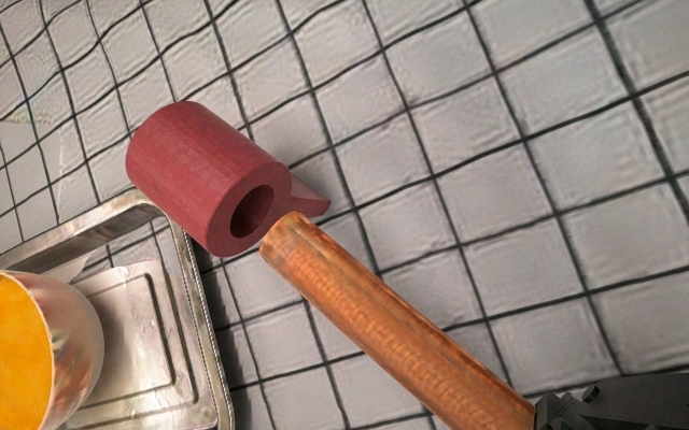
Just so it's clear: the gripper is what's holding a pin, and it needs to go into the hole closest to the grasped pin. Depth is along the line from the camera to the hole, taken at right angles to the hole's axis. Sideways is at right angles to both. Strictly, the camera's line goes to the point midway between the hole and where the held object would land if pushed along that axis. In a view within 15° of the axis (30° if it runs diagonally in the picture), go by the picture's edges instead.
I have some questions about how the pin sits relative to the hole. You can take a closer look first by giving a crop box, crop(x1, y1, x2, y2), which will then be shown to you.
crop(180, 120, 440, 380)
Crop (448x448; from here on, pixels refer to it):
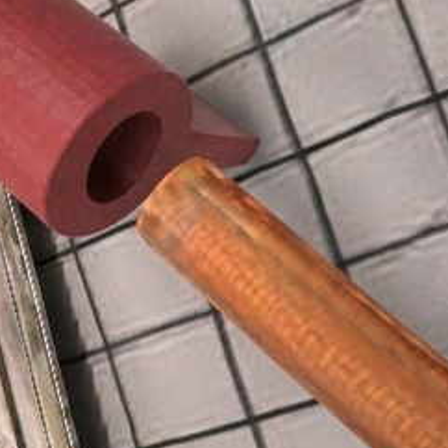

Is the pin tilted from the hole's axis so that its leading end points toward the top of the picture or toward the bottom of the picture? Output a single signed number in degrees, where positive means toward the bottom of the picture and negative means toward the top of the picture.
-1

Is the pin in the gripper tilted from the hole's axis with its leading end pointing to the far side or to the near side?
near side
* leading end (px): (168, 194)
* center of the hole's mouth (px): (125, 158)
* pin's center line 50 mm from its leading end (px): (326, 330)
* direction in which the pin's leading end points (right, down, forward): [-0.76, -0.61, 0.25]
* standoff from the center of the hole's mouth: 15.5 mm
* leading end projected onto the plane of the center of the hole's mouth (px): (124, 158)
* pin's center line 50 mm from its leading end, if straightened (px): (327, 323)
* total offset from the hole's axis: 0.1 mm
